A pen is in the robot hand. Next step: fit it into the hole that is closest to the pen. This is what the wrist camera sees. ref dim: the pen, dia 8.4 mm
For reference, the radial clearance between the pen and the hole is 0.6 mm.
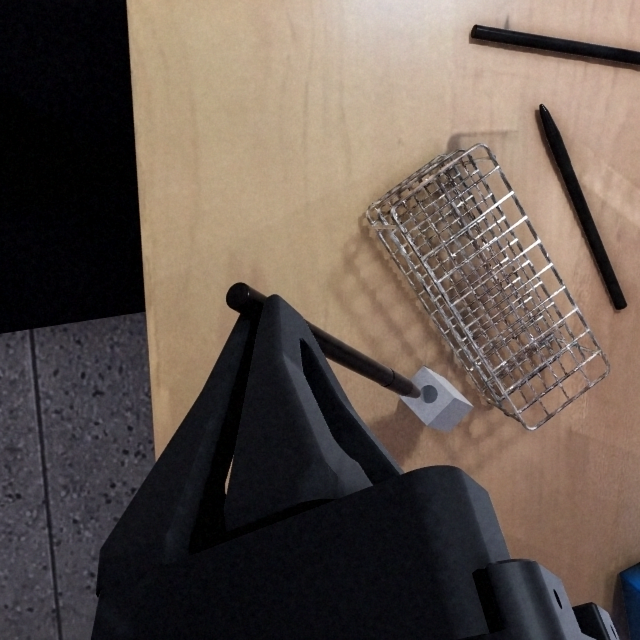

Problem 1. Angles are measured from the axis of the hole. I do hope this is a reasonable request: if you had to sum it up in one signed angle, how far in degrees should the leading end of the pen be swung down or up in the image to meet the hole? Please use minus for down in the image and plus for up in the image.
+2.3°
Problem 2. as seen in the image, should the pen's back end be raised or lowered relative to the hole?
it should be lowered.
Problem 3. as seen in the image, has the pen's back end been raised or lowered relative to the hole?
it's been raised.
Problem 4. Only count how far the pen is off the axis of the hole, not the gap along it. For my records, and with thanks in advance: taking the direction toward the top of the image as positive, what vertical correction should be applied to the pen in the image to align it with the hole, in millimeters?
+2.2 mm
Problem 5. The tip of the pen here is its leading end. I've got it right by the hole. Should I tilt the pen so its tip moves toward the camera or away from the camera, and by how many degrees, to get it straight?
Tip away from the camera, 3.0°
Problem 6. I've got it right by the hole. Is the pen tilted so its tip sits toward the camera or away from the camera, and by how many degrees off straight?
Tip toward the camera, 3.0°
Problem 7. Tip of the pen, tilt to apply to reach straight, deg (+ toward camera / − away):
-3.0°
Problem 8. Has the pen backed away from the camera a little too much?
No
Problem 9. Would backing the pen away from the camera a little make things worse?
No
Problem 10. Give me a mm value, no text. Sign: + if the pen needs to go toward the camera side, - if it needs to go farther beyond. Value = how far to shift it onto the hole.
-4.9
